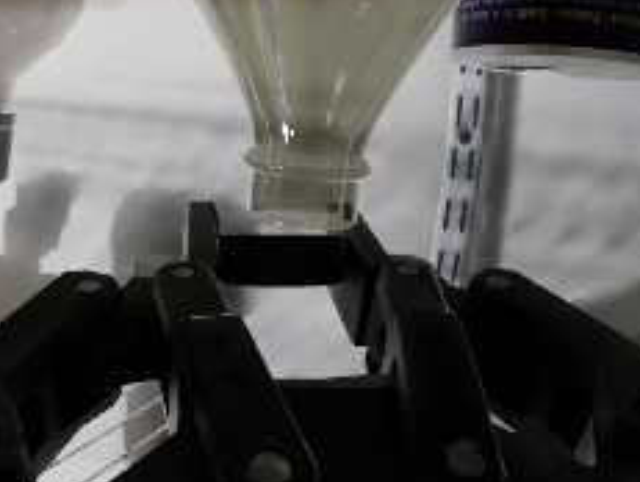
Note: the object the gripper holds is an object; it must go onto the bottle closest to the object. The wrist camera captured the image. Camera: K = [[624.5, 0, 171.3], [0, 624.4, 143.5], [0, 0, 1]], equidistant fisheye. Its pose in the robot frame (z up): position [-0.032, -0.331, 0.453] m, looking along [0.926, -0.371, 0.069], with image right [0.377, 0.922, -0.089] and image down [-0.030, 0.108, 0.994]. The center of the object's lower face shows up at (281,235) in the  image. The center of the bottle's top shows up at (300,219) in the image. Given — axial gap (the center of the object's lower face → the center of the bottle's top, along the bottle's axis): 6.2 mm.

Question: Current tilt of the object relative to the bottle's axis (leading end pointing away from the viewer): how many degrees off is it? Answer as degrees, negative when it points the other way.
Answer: 13
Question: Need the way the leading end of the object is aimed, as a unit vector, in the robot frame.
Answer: [0.19, -0.15, -0.97]
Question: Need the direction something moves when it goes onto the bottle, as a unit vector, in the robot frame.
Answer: [0.00, 0.00, -1.00]
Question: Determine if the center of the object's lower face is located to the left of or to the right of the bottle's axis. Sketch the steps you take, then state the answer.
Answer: Leading end at (281,235), bottle at (300,219)
Gap along the axis ≈ 6.2 mm
Pushed straight on, it lands at (284,210)
Its miss has a component of 17.0 px to the left
Scale that way ≈ 4.32 px/mm
Offset = 17.0 / 4.32 = 3.9 mm
Final answer: left
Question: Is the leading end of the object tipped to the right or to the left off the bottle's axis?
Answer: left
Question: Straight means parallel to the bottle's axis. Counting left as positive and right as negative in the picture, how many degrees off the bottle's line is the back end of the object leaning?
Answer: -7°
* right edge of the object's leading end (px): (344,235)
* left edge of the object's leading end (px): (219,235)
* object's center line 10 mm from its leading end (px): (281,277)
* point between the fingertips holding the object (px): (269,233)
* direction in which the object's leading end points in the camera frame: [0.02, -0.99, 0.17]
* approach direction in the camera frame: [0.09, -0.99, -0.07]
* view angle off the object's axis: 89°
